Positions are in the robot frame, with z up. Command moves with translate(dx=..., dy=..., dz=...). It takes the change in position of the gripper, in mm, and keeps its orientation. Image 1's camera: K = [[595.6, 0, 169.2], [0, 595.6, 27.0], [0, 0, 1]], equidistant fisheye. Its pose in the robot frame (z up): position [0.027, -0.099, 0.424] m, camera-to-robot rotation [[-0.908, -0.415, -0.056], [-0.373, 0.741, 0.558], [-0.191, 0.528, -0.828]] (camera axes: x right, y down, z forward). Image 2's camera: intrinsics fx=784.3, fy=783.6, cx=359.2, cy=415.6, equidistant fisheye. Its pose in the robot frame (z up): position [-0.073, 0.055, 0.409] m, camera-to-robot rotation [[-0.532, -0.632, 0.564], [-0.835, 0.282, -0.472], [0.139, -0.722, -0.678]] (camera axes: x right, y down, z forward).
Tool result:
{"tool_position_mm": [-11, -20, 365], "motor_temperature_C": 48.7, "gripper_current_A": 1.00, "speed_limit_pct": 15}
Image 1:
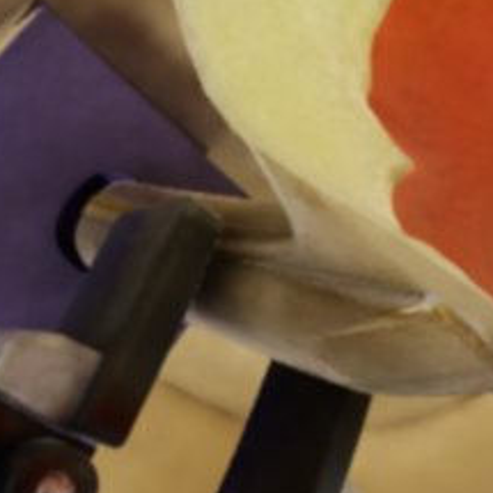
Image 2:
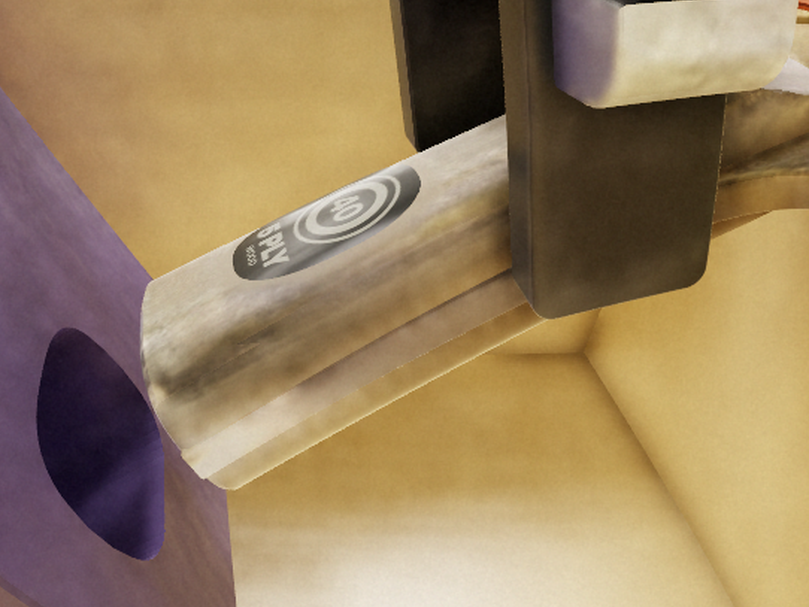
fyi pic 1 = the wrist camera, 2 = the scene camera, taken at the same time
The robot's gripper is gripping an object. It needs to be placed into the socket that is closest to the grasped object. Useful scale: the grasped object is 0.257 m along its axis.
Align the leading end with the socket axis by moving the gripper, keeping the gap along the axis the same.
translate(dx=-2, dy=0, dz=0)

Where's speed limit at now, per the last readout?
15%
